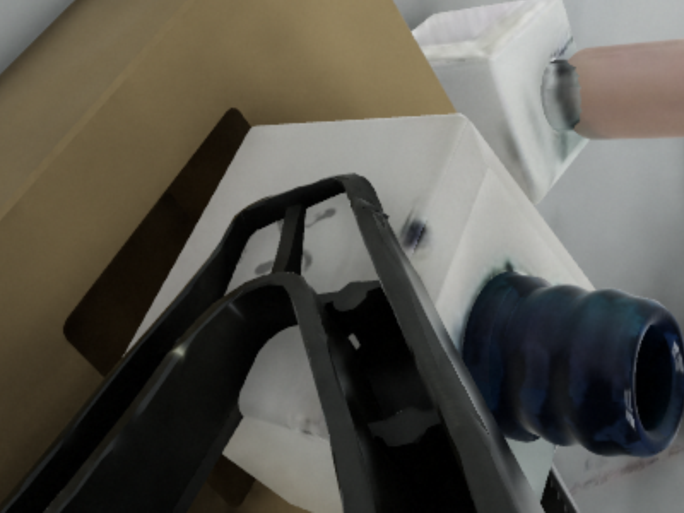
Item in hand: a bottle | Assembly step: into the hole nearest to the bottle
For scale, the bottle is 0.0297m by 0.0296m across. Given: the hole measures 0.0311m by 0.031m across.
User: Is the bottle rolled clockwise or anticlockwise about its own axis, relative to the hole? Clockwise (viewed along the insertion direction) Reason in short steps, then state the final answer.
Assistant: Across its leading end, its midline runs from [206, 445] to [324, 202]
Matched to the hole, that would run from [195, 434] to [333, 213]
So it's rolled about 8° anticlockwise
So: anticlockwise
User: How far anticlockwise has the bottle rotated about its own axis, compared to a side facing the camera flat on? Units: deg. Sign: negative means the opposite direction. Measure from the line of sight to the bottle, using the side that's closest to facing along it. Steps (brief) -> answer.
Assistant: Across its leading end, its midline runs from [206, 445] to [324, 202]
Square to the camera, that would run from [248, 459] to [290, 179]
So it's rolled about 24° clockwise
So: -24
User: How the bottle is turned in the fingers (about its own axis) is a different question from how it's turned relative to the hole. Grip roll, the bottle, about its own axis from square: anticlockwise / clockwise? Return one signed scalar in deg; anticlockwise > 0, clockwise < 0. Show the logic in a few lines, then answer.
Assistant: Across its leading end, its midline runs from [206, 445] to [324, 202]
Square in the fingers, that would run from [196, 435] to [332, 212]
So it's rolled about 7° anticlockwise
So: 7
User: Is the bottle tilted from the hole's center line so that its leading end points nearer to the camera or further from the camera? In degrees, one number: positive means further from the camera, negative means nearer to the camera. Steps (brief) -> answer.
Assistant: If it were straight, the bottle would be seen about 45° from end-on
It's seen about 45° from end-on
Its back end leans 45 - 45 = 0°
So: 0
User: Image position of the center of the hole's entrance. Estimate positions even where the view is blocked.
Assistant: [235, 304]
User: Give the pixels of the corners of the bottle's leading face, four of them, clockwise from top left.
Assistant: [248, 121], [390, 272], [291, 506], [107, 372]
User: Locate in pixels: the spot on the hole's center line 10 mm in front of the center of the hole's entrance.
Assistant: [302, 315]
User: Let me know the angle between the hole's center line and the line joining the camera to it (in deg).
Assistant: 43
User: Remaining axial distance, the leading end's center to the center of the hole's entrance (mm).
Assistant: 3.1 mm
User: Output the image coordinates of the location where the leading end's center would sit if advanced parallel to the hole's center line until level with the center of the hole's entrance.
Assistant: [250, 311]
